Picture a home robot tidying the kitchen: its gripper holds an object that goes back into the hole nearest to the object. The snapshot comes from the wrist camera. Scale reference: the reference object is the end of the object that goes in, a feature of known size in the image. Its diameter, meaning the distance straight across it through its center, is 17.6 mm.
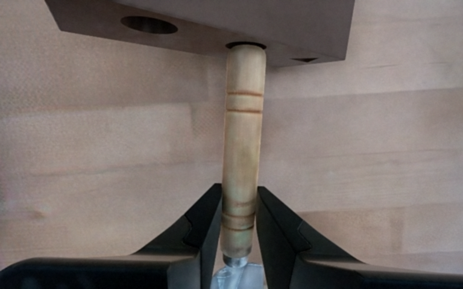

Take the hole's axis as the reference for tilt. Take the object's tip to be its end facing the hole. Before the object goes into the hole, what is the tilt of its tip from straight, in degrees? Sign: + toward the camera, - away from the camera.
-5°
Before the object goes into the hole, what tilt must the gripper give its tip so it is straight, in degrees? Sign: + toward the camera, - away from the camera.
+5°
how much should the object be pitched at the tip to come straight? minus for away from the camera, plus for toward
+5°
